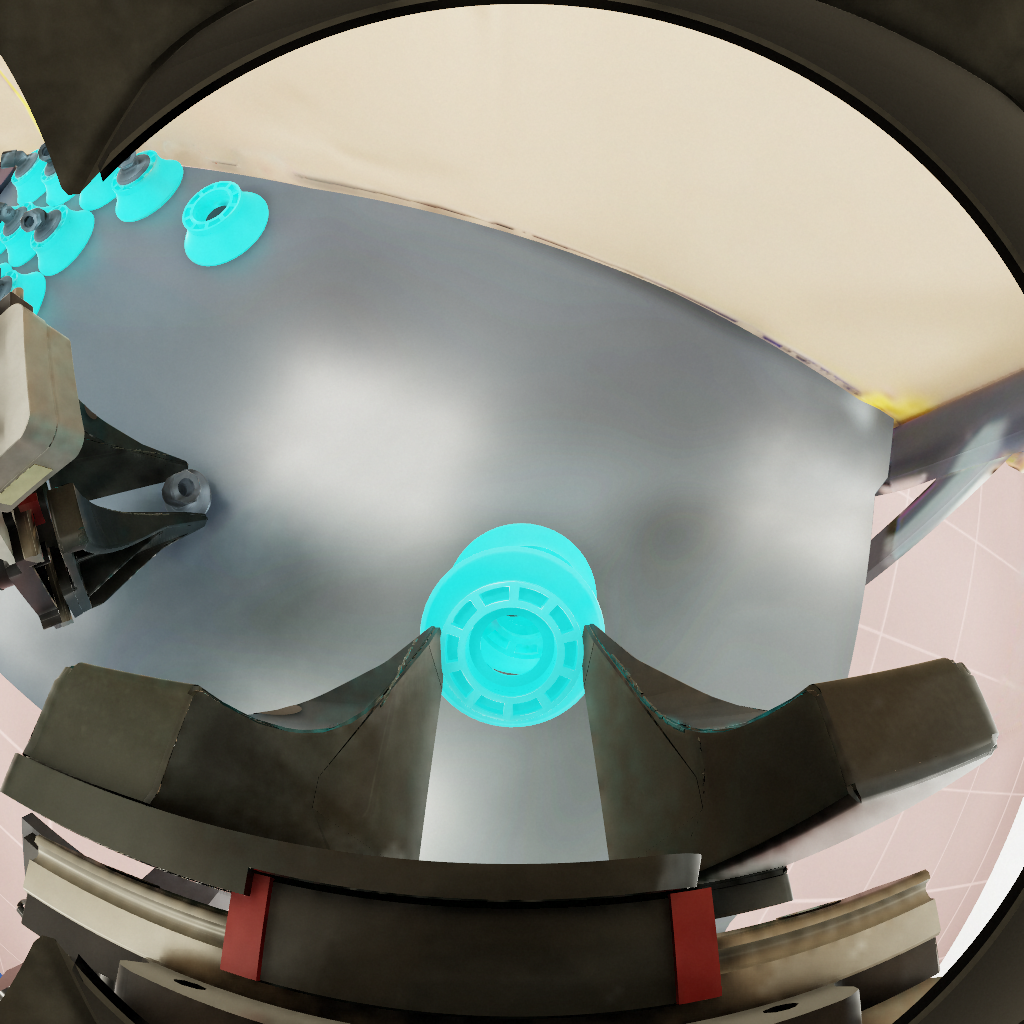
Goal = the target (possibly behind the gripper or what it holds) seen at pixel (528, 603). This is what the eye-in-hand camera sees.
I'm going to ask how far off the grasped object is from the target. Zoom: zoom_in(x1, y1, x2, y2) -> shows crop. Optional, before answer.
zoom_in(330, 540, 650, 860)
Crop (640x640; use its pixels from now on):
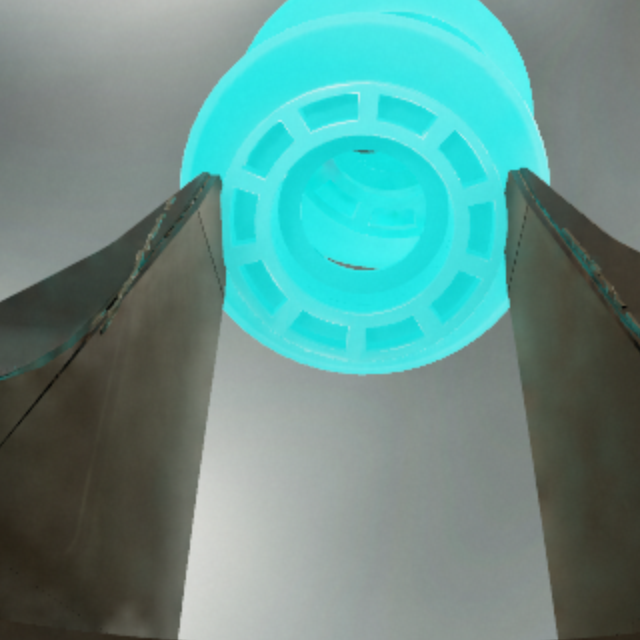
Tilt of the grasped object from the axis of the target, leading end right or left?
right
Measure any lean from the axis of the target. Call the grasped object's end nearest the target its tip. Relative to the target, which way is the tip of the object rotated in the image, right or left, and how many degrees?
Right, 5.3 degrees
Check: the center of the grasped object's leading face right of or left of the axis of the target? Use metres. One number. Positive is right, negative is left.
-0.0071
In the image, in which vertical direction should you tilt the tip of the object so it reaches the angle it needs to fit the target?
Down
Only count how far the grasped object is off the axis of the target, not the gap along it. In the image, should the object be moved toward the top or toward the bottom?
Top
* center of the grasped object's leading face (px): [364, 197]
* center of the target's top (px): [397, 126]
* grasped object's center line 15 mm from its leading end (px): [363, 213]
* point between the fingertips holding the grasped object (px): [361, 163]
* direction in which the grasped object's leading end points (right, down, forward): [0.02, 0.09, 1.00]
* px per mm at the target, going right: 5.5
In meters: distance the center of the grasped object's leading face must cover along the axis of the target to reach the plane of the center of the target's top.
Unclear from nearly end-on: probably 0.0060 to 0.0260 m. A look from the side would settle it.
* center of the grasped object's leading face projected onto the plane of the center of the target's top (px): [359, 187]
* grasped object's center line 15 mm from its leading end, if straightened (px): [372, 210]
